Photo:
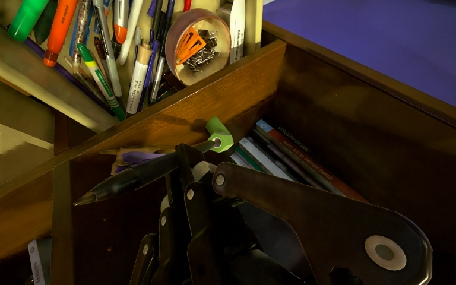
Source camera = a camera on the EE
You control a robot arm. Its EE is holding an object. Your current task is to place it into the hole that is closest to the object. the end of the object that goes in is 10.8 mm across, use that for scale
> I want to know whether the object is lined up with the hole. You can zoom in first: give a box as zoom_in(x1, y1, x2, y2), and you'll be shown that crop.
zoom_in(150, 90, 250, 190)
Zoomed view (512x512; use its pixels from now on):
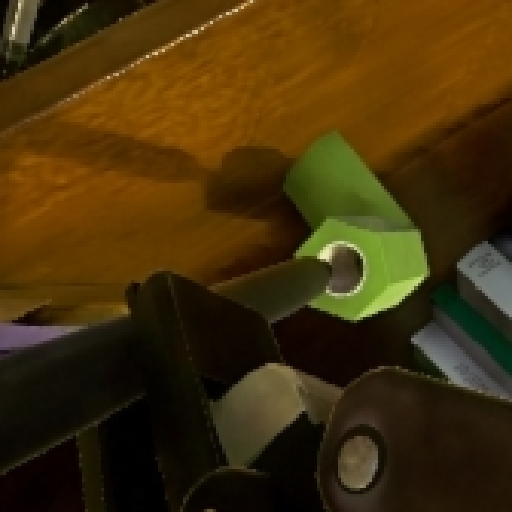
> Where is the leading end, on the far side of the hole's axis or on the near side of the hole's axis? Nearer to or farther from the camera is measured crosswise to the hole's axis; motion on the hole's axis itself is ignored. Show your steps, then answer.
Leading end at [322, 271], hole at [340, 269]
Gap along the axis ≈ 8.0 mm
Pushed straight in, it lands at [334, 269]
Its miss has a component of 6.0 px to the far side
Scale that way ≈ 3.58 px/mm
Offset = 6.0 / 3.58 = 1.7 mm
So: Far side
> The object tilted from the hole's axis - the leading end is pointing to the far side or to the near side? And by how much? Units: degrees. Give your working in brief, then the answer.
Leading end at [322, 271]
50 mm back along its center line: [236, 309]
If it were straight, that would be at [217, 289]
The difference has a component of 14.6 px to the near side
At about 4.8 px/mm, that's 14.6 / 4.8 = 3.0 mm
Its back end leans asin(3.0 / 50) = 3° that way, so its leading end points to the far side
So: 3° to the far side
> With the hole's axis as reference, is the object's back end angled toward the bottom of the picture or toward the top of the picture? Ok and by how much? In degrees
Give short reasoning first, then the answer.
Leading end at [322, 271]
50 mm back along its center line: [236, 309]
If it were straight, that would be at [217, 289]
The difference has a component of 22.6 px toward the bottom of the picture
At about 5.42 px/mm, that's 22.6 / 5.42 = 4.2 mm
Its back end leans asin(4.2 / 50) = 5° that way, so its leading end points toward the top of the picture
So: 5° down
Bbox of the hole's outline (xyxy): [317, 244, 363, 293]
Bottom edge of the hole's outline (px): [344, 293]
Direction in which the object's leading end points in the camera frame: [0.21, -0.13, 0.97]
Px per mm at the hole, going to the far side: 3.6
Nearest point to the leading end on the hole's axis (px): [328, 271]
